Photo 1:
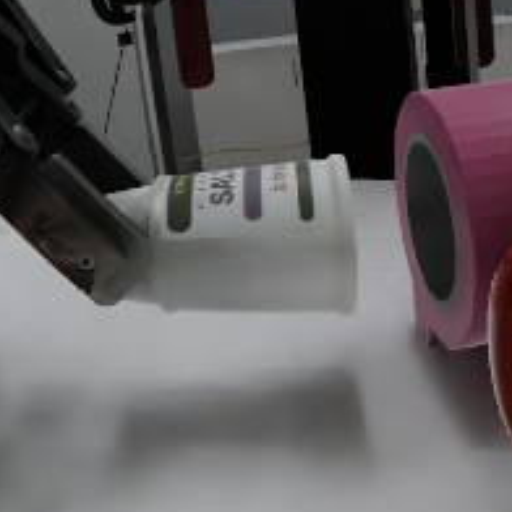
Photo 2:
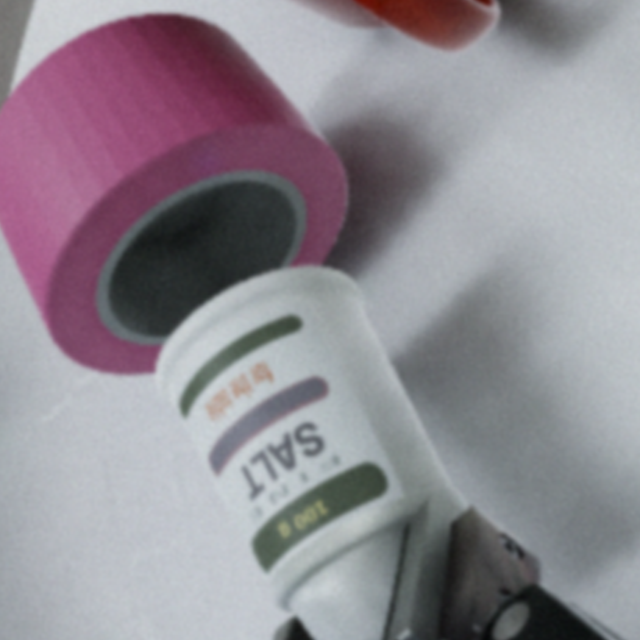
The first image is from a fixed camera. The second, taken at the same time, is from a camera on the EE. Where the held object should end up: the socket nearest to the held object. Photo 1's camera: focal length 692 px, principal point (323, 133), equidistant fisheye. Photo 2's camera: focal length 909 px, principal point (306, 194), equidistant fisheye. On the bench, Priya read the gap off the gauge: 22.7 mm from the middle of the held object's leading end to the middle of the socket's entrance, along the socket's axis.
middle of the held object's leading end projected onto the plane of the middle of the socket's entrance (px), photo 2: (206, 261)
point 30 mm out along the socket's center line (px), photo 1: (323, 239)
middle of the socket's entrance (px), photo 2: (205, 263)

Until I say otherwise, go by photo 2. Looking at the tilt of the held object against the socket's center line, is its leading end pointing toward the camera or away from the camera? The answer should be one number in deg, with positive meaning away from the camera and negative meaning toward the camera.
-1
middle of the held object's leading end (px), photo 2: (257, 337)
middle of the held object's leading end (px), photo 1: (349, 234)
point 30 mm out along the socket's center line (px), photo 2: (275, 366)
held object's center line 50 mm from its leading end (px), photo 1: (168, 247)

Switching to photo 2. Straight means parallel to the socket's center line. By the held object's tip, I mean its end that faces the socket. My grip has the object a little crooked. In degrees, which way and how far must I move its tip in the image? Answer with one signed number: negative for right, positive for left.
6°

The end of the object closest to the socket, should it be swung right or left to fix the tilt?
It should be swung left.
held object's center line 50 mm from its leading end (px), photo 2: (373, 554)
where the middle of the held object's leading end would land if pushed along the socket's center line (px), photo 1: (429, 221)
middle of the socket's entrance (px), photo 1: (428, 222)

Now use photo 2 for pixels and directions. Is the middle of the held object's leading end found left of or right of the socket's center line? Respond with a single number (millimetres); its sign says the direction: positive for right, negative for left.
0.4
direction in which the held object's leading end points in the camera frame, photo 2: [-0.43, -0.70, 0.57]
